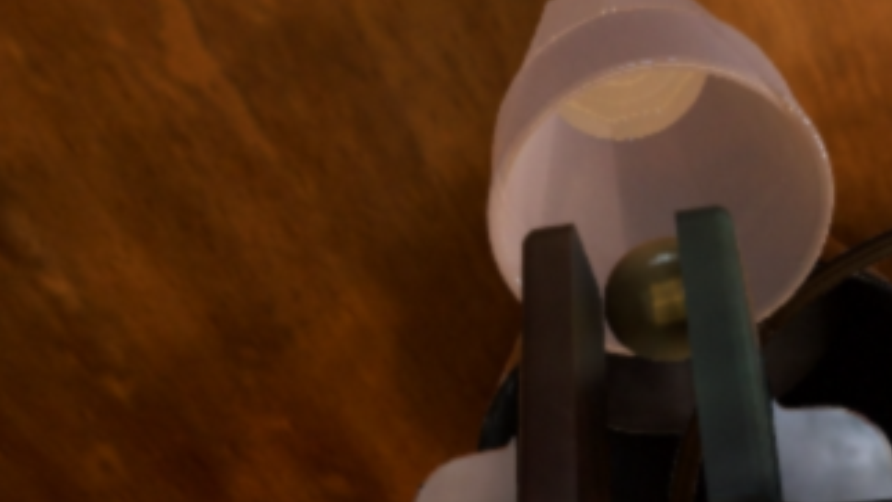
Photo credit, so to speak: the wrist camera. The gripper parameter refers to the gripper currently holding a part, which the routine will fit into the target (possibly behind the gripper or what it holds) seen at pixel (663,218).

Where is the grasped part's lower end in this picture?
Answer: (665, 286)
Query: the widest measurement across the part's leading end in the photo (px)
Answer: 121 px
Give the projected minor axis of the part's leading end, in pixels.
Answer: 105 px
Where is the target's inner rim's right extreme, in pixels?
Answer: (819, 180)
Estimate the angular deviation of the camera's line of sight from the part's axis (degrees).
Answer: 32°
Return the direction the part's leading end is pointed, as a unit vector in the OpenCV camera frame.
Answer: [-0.10, -0.38, 0.92]
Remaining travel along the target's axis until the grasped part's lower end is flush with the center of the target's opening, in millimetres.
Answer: 17.0 mm
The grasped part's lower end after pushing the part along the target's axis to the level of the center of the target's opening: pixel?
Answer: (649, 219)
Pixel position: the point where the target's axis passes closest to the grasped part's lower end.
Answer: (680, 285)
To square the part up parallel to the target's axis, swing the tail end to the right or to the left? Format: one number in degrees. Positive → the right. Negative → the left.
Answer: -1
